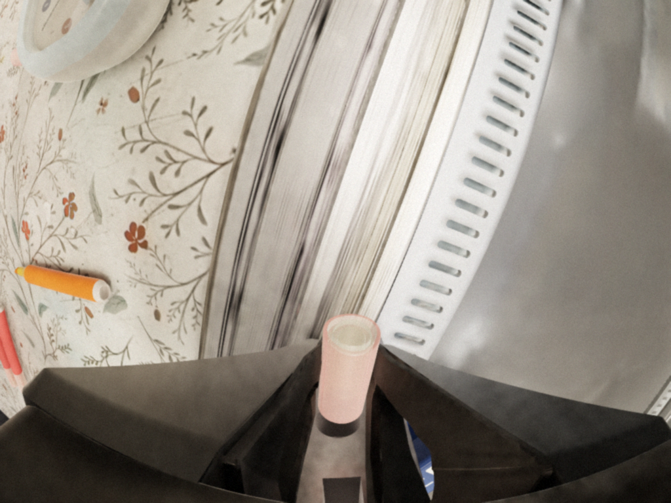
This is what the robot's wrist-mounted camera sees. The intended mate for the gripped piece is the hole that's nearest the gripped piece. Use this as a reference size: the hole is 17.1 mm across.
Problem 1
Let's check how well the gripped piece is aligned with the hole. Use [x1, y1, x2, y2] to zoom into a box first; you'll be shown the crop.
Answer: [220, 263, 460, 503]
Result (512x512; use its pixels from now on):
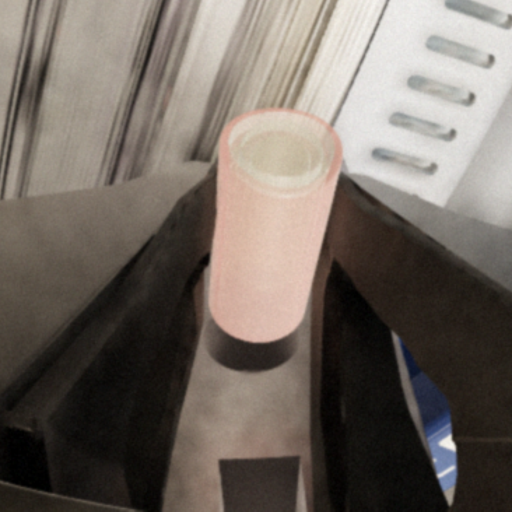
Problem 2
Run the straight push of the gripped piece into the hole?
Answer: Not yet. Tilt the gripped piece's back end 5.2 deg left and 12.7 deg away from the camera, pivoting on its leading end. Move the gripped piece 1 mm left and 6 mm away from the camera. Then push it straight in.
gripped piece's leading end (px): (257, 301)
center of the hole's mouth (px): (251, 335)
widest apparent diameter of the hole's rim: 97 px
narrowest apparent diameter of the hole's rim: 70 px
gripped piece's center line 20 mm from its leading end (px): (270, 225)
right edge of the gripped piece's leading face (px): (305, 302)
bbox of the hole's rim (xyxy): [203, 302, 300, 372]
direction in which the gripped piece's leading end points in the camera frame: [-0.07, 0.86, 0.50]
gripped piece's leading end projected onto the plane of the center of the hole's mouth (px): (257, 363)
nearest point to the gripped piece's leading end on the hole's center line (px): (250, 273)
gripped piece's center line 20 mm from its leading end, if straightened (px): (255, 202)
